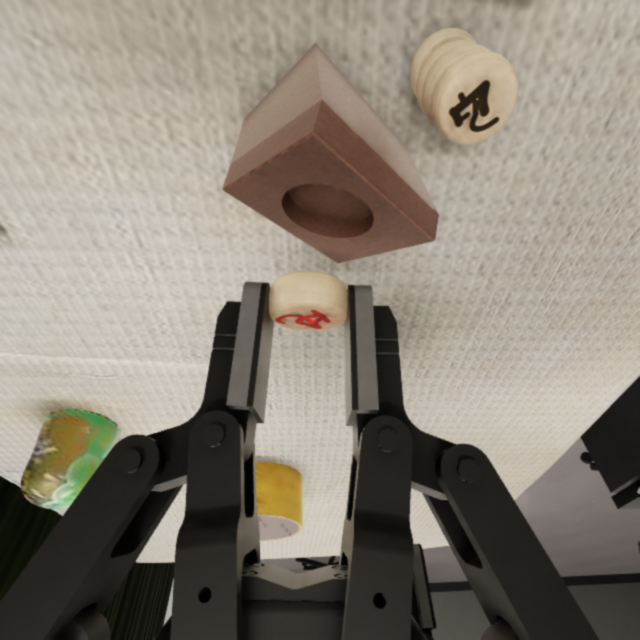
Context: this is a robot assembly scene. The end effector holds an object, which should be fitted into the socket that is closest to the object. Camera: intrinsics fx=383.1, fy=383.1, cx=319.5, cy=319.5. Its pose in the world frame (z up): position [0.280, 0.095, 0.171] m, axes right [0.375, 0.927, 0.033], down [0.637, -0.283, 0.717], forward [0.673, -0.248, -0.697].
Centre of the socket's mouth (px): x=327, y=213
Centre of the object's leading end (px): x=309, y=286
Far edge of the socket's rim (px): x=321, y=235
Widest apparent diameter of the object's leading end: 75 px
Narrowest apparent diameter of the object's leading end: 33 px
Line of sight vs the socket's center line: 59°
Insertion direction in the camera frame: [0.22, -0.94, 0.27]
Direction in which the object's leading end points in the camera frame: [0.03, -0.93, 0.36]
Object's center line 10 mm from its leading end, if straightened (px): x=302, y=316
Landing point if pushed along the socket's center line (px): x=326, y=218
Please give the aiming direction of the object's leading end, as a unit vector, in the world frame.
[-0.34, 0.20, -0.92]
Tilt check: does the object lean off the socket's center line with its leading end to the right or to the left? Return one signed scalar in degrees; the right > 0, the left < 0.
-10
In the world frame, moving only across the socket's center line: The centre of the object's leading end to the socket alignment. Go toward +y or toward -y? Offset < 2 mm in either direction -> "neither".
neither
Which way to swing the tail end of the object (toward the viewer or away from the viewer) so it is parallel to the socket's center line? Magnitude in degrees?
Away, 7°
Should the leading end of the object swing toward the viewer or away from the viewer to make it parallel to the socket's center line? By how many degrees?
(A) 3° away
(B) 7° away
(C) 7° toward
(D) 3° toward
C
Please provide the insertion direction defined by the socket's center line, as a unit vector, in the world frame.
[-0.34, 0.40, -0.85]
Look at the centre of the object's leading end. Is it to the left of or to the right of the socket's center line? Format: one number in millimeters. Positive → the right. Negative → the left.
0
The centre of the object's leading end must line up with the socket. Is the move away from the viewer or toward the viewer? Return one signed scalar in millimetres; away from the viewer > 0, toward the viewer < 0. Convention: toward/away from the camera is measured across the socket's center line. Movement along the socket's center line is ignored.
-3
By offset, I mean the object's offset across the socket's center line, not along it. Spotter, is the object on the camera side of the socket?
No
